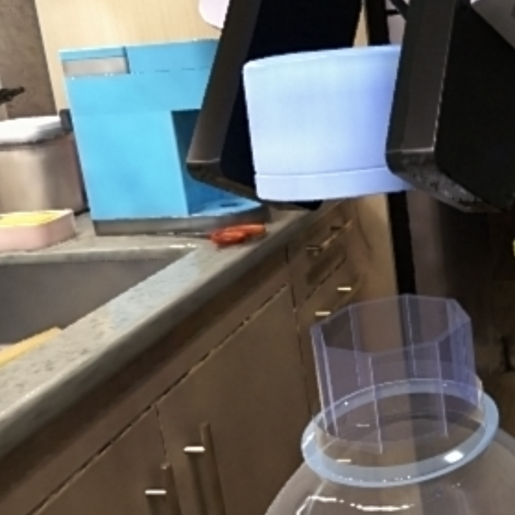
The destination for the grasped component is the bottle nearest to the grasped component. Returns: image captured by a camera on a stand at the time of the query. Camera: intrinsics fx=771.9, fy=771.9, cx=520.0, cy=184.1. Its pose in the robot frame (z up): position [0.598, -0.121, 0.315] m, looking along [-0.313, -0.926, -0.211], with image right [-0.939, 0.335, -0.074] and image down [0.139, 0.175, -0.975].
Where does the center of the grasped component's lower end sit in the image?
(366, 183)
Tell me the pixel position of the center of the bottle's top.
(389, 322)
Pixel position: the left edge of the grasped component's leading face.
(258, 196)
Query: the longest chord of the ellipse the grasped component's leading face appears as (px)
213 px
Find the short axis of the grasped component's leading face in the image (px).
22 px
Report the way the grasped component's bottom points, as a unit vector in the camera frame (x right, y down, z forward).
[0.10, 0.99, 0.13]
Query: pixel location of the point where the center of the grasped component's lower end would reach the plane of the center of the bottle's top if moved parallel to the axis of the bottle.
(383, 326)
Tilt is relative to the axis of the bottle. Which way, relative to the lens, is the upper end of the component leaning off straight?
Away from the lens
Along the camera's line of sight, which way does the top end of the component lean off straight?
Away from the camera
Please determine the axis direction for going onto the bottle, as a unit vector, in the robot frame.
[0.00, 0.00, -1.00]
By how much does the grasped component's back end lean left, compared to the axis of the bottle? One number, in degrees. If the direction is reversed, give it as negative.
0
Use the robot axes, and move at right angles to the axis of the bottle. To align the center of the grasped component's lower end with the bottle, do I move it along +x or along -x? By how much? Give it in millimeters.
-x, 1 mm
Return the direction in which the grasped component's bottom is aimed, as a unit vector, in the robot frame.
[0.01, 0.09, -1.00]
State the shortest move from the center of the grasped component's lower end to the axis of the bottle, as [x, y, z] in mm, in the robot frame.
[-1.2, -1.2, 0.0]
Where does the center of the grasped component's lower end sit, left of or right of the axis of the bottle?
left
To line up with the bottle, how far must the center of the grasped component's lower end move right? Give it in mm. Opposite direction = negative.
1
